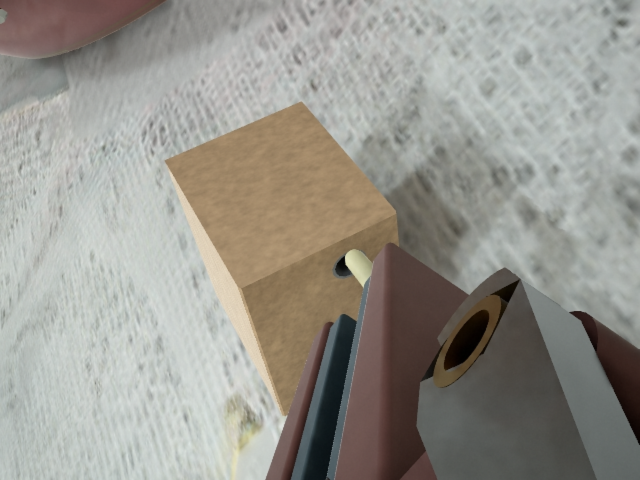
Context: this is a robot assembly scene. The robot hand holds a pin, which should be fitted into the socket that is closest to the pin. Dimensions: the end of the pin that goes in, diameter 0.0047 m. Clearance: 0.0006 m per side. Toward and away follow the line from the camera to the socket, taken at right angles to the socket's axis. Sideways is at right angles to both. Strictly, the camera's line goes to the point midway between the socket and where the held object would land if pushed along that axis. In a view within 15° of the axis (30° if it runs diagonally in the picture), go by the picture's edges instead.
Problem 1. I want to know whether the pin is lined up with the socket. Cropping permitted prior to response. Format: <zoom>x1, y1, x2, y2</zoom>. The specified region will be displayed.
<zoom>270, 150, 400, 280</zoom>
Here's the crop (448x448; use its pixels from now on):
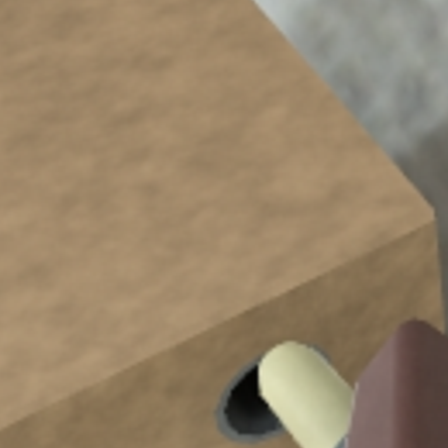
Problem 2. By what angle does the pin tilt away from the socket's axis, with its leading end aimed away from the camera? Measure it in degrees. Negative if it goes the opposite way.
-6
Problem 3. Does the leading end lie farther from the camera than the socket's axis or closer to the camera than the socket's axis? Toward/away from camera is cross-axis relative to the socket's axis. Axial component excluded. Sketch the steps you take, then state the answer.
Leading end at (278, 360), socket at (273, 393)
Gap along the axis ≈ 3.8 mm
Pushed straight in, it lands at (241, 312)
Its miss has a component of 84.8 px closer to the camera
Scale that way ≈ 11.78 px/mm
Offset = 84.8 / 11.78 = 7.2 mm
Answer: Closer
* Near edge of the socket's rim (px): (253, 366)
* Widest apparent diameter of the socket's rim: 112 px
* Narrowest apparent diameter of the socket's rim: 65 px
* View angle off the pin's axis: 59°
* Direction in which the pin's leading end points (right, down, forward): [-0.53, -0.64, 0.55]
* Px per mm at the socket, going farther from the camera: 11.3
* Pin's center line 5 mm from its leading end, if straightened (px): (327, 426)
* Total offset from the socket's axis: 7.3 mm
